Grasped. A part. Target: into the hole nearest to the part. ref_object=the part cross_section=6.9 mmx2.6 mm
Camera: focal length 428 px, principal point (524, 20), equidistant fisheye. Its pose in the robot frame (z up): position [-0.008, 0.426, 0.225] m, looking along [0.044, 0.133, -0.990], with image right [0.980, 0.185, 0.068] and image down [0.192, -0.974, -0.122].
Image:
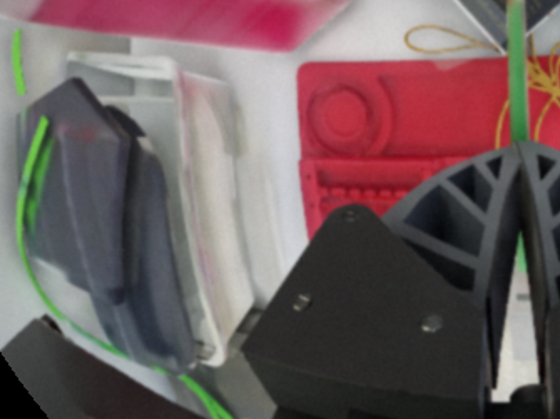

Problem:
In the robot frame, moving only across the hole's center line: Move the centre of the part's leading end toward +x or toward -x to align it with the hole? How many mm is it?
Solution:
+x, 0.6 mm

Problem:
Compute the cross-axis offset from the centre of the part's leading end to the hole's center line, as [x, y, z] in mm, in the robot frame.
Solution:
[0.6, -4.7, 7.5]

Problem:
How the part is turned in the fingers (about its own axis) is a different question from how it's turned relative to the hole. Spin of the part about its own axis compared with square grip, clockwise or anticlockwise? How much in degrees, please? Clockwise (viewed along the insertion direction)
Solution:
Unclear from this view: probably between 19° clockwise and 9° anticlockwise. I'd look again from closer, or from another side.

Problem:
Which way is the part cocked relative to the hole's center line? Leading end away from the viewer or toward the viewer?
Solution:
away

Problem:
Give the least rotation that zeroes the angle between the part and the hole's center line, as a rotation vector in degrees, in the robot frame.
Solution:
[-5, -1, -1]

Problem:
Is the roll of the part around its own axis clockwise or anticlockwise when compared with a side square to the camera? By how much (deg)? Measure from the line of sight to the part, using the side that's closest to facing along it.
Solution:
Hard to tell from this view: somewhere between 39° clockwise and 11° clockwise. A closer look or another angle would help.

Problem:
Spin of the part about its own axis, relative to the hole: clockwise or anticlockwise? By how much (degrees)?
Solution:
Can't tell exactly from this view: somewhere between 19° clockwise and 9° anticlockwise. A closer look or another angle would help.

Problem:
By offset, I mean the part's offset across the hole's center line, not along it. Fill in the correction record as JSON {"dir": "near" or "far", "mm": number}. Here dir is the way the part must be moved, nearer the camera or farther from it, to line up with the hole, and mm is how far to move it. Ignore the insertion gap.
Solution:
{"dir": "near", "mm": 8.9}

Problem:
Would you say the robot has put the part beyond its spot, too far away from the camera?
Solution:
Yes

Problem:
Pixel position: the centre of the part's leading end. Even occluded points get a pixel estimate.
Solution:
(525, 271)

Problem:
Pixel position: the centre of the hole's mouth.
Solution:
(525, 297)

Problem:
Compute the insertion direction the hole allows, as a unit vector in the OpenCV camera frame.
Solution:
[0.02, 0.91, 0.42]

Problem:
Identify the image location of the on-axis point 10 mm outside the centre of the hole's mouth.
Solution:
(525, 285)

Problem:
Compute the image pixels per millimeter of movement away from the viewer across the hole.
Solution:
2.0

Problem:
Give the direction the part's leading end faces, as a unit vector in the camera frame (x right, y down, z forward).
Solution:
[0.02, 0.86, 0.50]

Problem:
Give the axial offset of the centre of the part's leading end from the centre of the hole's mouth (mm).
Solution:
6.8 mm

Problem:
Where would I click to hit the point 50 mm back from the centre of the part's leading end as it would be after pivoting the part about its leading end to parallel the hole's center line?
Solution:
(522, 193)

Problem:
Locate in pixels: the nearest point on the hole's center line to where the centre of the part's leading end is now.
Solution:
(525, 289)

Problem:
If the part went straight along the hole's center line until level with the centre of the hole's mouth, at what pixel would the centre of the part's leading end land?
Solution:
(525, 279)
